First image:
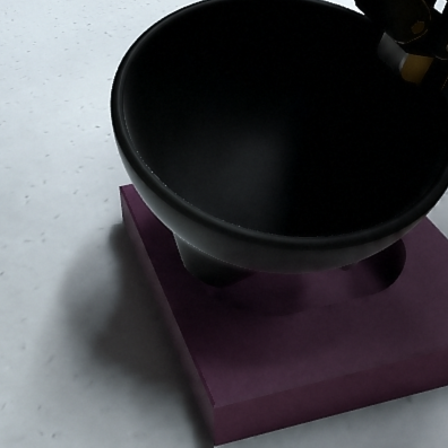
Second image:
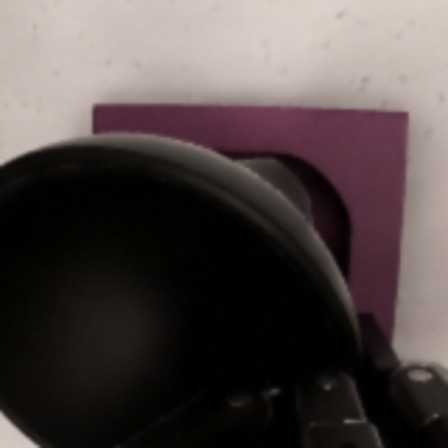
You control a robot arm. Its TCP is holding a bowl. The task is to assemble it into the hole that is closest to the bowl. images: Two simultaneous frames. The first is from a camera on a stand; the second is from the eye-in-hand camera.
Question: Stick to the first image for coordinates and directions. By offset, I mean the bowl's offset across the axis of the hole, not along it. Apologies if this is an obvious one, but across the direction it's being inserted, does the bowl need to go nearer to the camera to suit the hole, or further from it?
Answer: nearer
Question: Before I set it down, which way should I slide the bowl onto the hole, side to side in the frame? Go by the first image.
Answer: Right
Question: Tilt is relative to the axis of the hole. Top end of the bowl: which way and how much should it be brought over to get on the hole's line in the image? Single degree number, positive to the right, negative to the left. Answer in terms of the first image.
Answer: -8°
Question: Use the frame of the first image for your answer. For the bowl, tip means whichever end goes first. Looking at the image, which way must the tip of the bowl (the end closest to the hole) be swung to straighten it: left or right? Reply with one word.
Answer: right
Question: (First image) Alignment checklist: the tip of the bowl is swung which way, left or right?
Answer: left
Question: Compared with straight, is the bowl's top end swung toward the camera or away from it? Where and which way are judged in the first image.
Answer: The top end is swung toward the camera.
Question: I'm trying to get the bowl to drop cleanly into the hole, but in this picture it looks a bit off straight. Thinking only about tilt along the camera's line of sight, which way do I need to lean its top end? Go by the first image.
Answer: Away from the camera
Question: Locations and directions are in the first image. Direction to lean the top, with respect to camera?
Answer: Away from the camera.
